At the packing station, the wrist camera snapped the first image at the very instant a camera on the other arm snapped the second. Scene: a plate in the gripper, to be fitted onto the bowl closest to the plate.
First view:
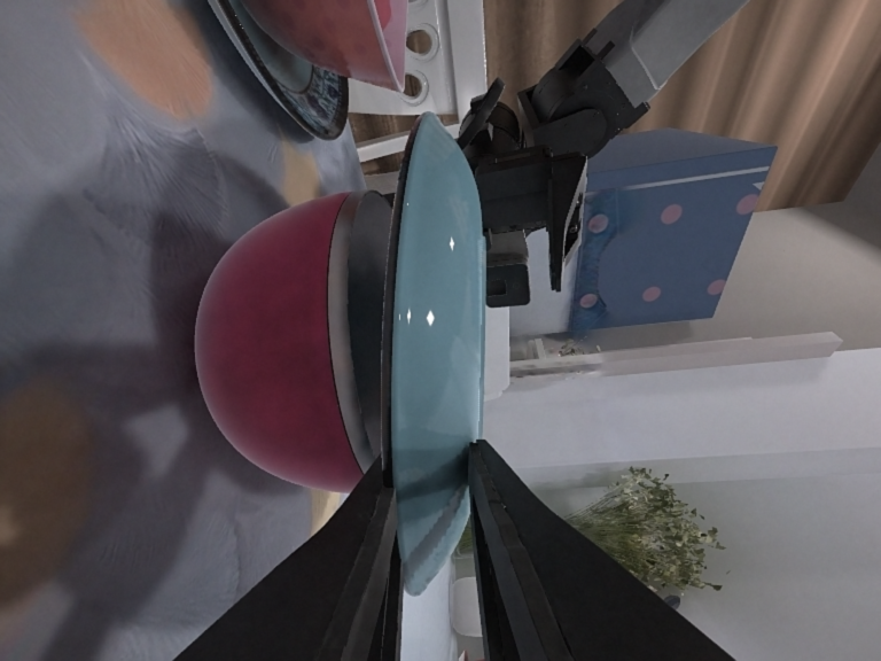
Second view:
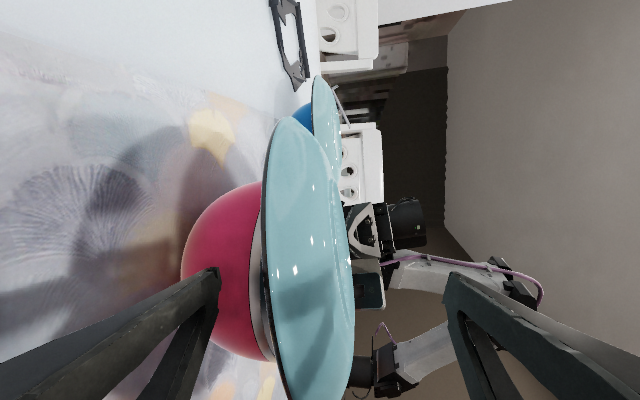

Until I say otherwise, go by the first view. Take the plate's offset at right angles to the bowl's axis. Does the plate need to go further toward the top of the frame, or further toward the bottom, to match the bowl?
Further toward the top
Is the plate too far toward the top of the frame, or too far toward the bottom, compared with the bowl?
Too far toward the bottom
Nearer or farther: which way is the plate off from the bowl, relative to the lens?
Farther
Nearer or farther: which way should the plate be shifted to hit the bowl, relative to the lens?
Nearer
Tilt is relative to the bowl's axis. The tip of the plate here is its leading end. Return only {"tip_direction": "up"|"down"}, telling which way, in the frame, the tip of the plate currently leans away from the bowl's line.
{"tip_direction": "up"}
